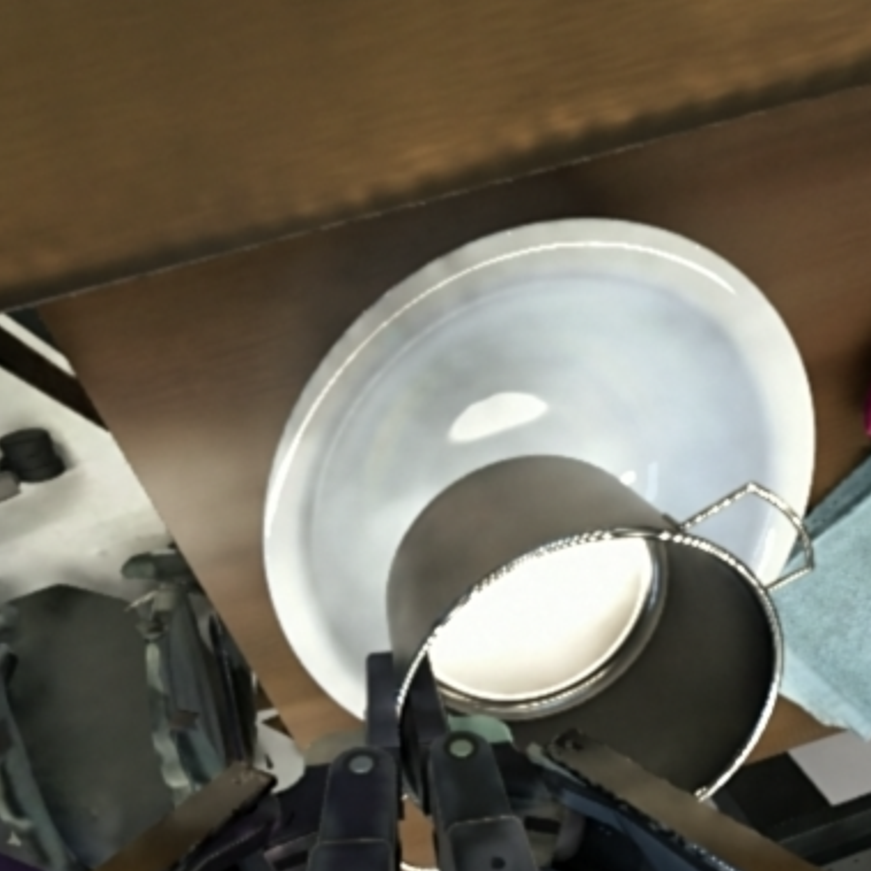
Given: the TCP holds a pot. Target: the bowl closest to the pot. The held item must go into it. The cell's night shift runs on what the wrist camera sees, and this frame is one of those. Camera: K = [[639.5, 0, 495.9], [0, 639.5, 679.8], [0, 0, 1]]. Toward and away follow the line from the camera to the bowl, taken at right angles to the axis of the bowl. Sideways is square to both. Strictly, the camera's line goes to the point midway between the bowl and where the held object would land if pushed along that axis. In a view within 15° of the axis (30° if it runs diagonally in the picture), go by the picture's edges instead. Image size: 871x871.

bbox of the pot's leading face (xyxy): [385, 453, 660, 709]
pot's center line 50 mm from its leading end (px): x=574, y=684
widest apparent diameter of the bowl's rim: 539 px
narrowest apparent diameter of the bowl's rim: 444 px
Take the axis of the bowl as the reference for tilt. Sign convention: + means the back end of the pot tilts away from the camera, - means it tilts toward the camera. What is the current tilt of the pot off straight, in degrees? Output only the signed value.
-6.4
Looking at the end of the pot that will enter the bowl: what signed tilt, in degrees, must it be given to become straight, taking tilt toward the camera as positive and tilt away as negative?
6.4°
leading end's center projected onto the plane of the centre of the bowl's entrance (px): x=498, y=542
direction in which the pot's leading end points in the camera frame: [-0.20, -0.55, 0.81]
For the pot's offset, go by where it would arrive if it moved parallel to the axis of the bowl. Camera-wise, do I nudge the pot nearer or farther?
farther
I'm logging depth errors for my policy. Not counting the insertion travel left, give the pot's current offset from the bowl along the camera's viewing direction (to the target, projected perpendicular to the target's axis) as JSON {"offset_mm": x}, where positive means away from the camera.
{"offset_mm": -20}
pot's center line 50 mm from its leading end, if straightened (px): x=581, y=698
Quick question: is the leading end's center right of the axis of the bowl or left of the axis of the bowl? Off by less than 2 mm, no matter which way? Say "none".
left
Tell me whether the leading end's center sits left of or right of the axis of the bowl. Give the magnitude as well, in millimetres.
left, 16 mm
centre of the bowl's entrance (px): x=558, y=557
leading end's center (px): x=527, y=596
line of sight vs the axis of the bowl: 35.5°
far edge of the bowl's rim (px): x=639, y=702
